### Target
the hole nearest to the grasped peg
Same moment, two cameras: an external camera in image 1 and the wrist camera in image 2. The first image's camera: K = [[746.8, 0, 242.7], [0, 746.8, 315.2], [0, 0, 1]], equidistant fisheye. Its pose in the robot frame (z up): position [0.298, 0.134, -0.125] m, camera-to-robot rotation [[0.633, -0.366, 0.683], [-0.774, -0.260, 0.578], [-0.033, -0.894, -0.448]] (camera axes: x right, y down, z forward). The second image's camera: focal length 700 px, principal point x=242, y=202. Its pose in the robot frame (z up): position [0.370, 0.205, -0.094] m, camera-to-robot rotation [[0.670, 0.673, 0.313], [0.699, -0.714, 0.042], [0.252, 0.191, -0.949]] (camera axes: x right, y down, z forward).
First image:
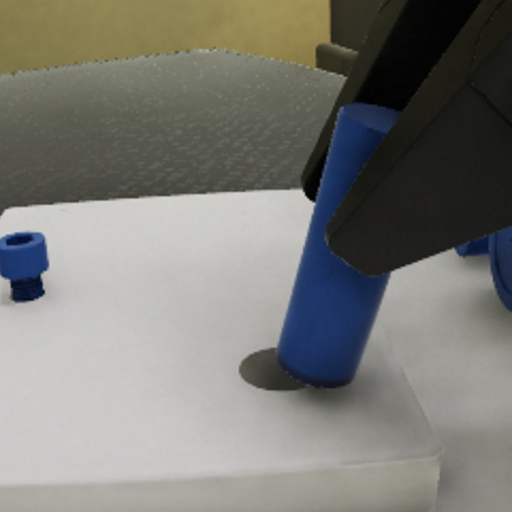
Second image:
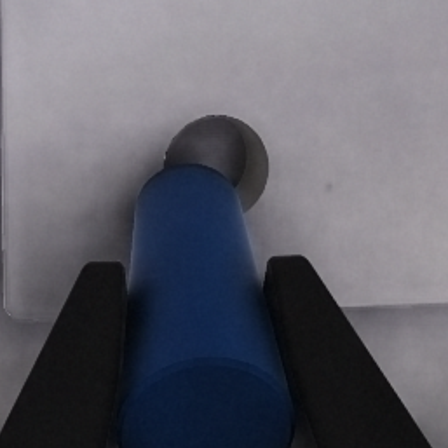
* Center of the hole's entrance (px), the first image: x=281, y=367
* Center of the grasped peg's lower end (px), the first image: x=316, y=363
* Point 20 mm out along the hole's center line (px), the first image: x=280, y=274
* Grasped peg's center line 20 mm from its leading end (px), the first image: x=343, y=273
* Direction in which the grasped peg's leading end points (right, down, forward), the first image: [-0.19, 0.82, 0.54]
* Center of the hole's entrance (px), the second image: x=217, y=169
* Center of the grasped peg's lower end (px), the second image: x=188, y=211
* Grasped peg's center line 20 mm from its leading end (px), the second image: x=193, y=275
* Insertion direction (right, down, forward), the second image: [-0.25, -0.19, 0.95]
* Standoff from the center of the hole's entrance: 3.5 mm
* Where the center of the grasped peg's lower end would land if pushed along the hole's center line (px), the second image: x=184, y=206
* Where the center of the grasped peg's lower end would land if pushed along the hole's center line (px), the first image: x=315, y=378

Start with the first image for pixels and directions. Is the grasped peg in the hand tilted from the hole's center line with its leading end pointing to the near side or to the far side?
Far side

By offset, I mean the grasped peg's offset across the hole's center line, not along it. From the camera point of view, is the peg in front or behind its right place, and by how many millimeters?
In front, 4.2 mm

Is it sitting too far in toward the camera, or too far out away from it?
Too far in toward the camera

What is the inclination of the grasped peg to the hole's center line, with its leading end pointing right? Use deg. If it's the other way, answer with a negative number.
-13

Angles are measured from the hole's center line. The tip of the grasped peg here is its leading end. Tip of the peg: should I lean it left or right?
Right.

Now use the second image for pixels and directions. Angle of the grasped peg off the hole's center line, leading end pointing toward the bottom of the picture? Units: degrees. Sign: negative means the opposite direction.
-12

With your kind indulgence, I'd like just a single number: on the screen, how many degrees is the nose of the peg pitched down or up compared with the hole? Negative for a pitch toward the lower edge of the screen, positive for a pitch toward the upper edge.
+12°
